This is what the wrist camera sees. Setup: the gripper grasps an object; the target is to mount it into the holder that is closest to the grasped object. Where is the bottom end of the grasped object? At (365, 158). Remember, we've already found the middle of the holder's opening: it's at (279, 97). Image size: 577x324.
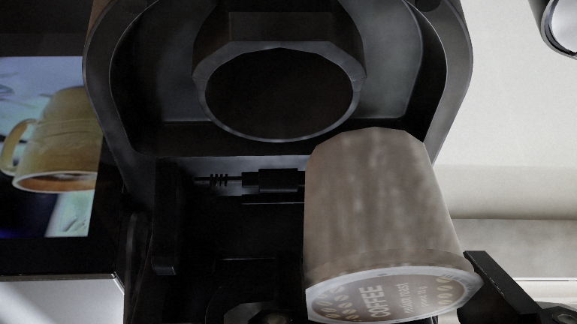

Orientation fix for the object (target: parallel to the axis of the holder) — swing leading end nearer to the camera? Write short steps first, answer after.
If it were straight, the object would be seen about 58° from end-on
It's seen about 60° from end-on
Its rear end leans 60 - 58 = 2° further from the camera, so its leading end points nearer to the camera
Final answer: no
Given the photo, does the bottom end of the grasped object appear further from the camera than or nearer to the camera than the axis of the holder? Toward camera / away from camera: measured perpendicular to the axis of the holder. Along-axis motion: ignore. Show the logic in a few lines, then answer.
Leading end at (365, 158), holder at (279, 97)
Gap along the axis ≈ 19.7 mm
Pushed straight in, it lands at (358, 107)
Its miss has a component of 17.8 px further from the camera
Scale that way ≈ 1.92 px/mm
Offset = 17.8 / 1.92 = 9.3 mm
Final answer: further
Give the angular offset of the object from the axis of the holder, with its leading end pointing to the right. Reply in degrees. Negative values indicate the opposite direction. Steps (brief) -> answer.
Leading end at (365, 158)
30 mm back along its center line: (379, 250)
If it were straight, that would be at (377, 249)
The difference has a component of 2.4 px to the right
At about 3.6 px/mm, that's 2.4 / 3.6 = 0.7 mm
Its rear end leans asin(0.7 / 30) = 1° that way, so its leading end points to the left
Final answer: -1
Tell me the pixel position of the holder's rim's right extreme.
(352, 90)
